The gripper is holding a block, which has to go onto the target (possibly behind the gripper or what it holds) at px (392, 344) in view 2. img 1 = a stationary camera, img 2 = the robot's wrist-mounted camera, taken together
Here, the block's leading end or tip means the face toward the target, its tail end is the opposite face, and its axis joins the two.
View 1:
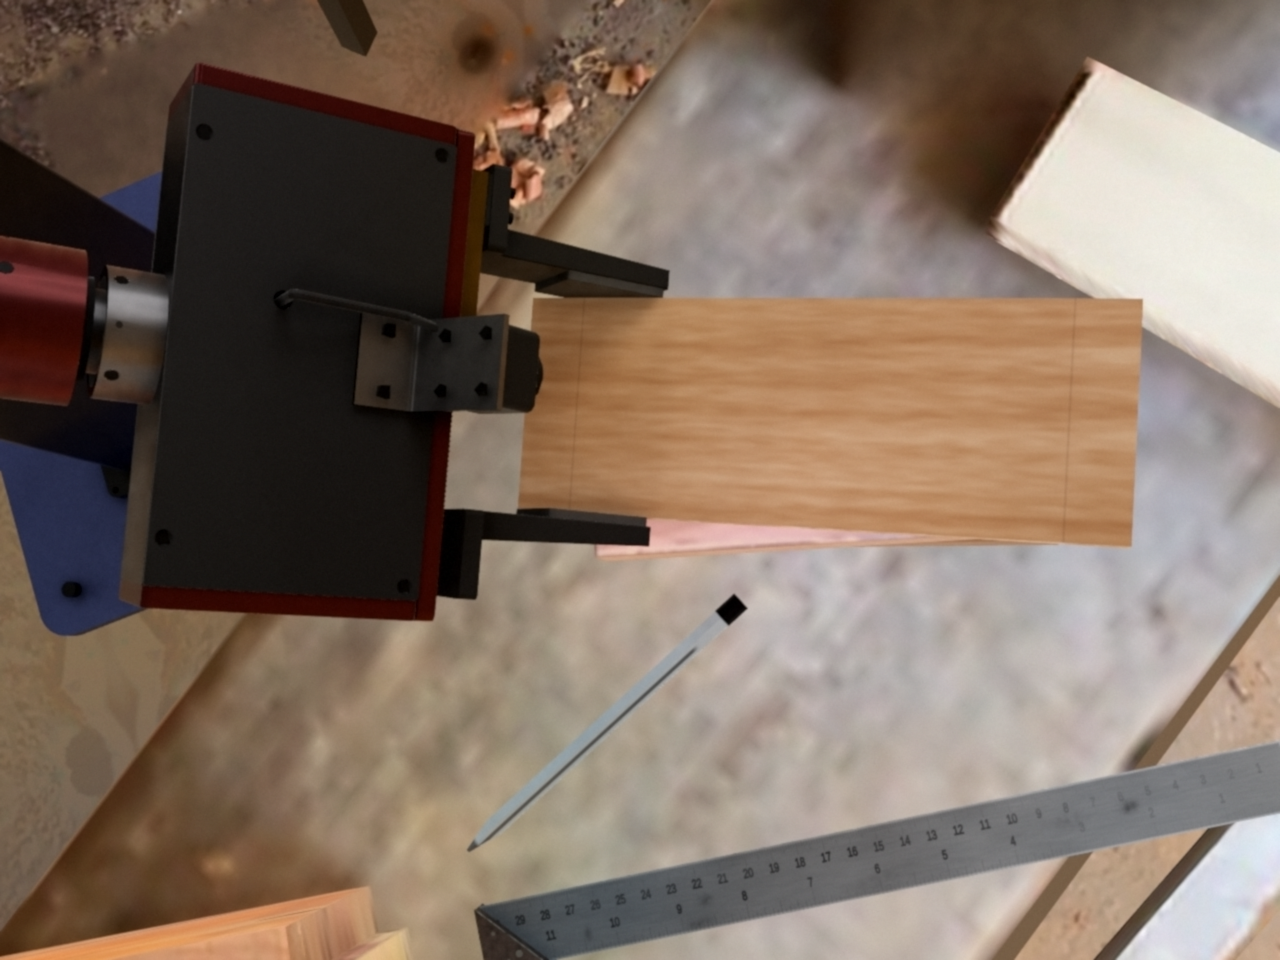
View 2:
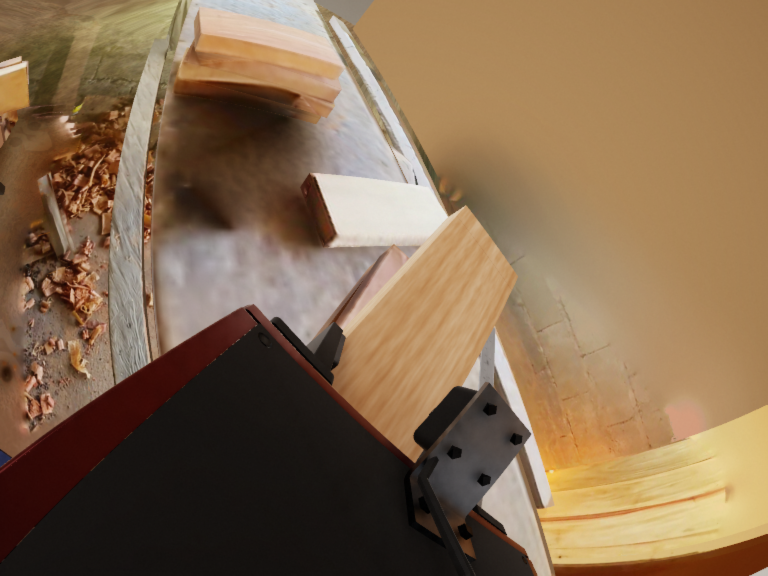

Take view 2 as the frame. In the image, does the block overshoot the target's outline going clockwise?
Yes.

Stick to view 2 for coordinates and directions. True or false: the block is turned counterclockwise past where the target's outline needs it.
False

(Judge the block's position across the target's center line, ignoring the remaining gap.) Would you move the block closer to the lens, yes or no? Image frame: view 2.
No

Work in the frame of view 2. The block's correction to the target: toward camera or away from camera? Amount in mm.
Away from camera, 1 mm.

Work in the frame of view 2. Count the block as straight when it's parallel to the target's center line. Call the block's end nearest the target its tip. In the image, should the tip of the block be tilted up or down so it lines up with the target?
down

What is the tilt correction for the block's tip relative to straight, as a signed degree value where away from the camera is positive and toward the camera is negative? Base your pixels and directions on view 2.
-7.7°
